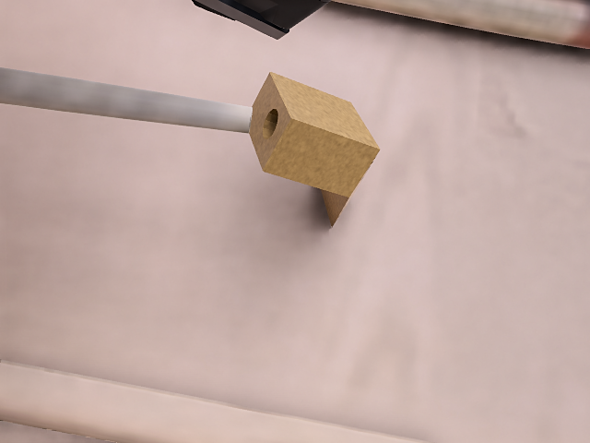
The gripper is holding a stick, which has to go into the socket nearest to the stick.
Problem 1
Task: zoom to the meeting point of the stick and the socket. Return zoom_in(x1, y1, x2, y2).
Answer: zoom_in(110, 30, 300, 220)
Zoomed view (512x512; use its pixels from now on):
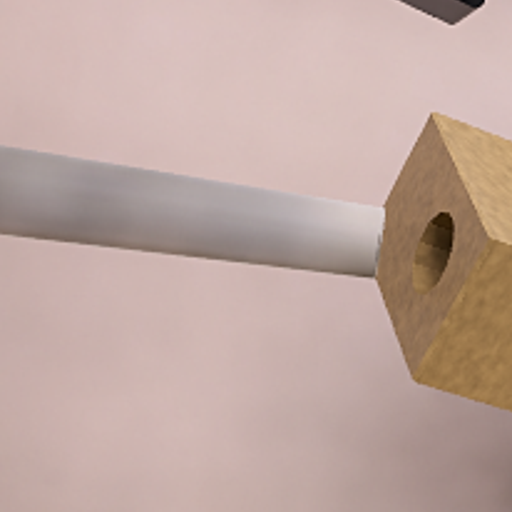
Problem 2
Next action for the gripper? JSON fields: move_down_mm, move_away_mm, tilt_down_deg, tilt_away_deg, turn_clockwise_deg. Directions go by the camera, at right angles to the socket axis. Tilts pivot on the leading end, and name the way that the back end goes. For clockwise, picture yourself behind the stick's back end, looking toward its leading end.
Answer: {"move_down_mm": -0.9, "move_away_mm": 0.4, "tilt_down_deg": -11, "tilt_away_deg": -25, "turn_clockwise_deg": 0}
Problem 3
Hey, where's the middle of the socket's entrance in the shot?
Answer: (432, 253)
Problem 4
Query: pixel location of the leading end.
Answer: (379, 243)
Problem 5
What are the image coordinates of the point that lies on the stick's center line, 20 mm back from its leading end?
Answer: (200, 218)
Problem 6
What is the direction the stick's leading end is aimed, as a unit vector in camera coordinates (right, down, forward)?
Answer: [0.99, 0.13, 0.02]
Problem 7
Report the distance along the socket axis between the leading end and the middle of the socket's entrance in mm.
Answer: 6.7 mm
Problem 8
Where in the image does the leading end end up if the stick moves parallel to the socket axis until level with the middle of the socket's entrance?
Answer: (431, 261)
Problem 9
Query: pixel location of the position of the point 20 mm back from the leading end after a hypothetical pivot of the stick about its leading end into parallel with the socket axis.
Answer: (211, 187)
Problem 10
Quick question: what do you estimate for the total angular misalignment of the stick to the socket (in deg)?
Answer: 27
